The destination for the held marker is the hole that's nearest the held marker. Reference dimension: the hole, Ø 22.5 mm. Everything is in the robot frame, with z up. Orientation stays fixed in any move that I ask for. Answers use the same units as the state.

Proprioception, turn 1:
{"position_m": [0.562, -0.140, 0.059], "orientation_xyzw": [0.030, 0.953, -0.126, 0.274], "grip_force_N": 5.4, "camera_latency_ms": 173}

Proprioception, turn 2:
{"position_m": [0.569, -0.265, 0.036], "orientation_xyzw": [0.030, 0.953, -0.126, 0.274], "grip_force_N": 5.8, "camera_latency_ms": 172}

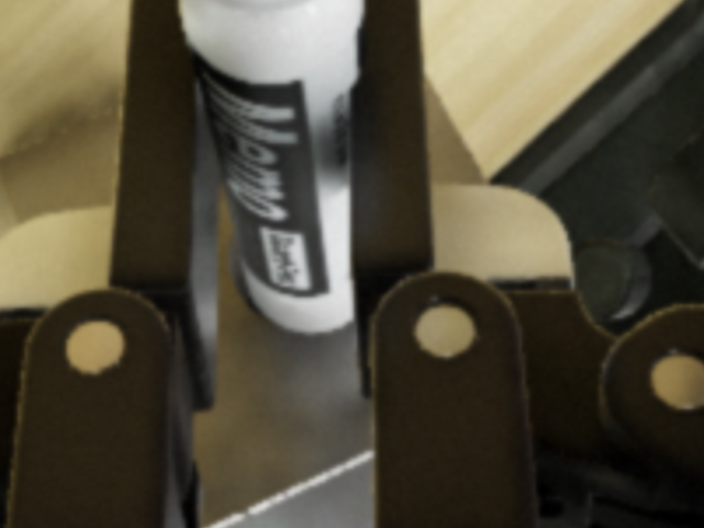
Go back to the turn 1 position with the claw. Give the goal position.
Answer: [0.562, -0.140, 0.059]

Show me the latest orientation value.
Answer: [0.030, 0.953, -0.126, 0.274]
